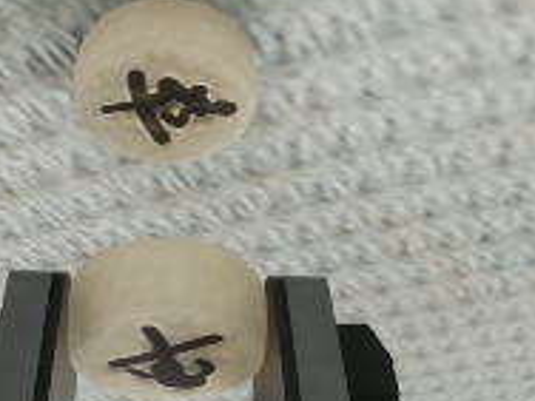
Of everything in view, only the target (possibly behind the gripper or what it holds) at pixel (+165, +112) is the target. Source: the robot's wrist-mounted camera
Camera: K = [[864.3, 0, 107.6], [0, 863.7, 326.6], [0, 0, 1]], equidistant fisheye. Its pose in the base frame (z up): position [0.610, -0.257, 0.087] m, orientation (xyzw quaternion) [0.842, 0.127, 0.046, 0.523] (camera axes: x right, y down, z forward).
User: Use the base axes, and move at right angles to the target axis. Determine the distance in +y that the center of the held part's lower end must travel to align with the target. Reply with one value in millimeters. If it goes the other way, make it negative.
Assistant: 6

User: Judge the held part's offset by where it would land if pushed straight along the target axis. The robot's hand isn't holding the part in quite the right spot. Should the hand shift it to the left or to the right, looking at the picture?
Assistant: It should shift it to the left.

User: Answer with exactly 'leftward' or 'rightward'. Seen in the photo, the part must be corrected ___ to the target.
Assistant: leftward

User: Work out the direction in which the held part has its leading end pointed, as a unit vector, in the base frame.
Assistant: [-0.01, -0.02, -1.00]

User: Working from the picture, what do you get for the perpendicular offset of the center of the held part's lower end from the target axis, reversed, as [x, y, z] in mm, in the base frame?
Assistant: [-2.6, 5.9, 0.0]

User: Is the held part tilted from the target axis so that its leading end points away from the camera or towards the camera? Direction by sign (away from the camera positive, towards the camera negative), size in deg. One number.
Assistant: 1.2

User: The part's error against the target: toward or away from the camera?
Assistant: Away

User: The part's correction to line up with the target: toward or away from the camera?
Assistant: Toward

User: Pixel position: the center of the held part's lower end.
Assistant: (167, 285)

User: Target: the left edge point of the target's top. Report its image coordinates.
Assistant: (75, 111)

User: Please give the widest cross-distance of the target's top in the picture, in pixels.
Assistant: 177 px

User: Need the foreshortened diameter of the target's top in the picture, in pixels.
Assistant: 116 px

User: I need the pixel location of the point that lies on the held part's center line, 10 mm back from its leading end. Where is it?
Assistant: (166, 358)

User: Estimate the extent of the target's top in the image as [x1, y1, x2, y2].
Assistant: [76, 50, 253, 166]

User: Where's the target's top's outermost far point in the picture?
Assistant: (164, 167)

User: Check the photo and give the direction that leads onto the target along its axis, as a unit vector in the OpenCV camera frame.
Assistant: [0.05, -0.89, 0.45]

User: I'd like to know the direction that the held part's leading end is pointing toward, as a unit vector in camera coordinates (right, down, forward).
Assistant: [0.04, -0.88, 0.47]

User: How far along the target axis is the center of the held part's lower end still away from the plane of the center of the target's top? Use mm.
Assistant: 23 mm

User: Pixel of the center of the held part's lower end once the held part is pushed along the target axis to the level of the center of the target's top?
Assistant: (170, 143)
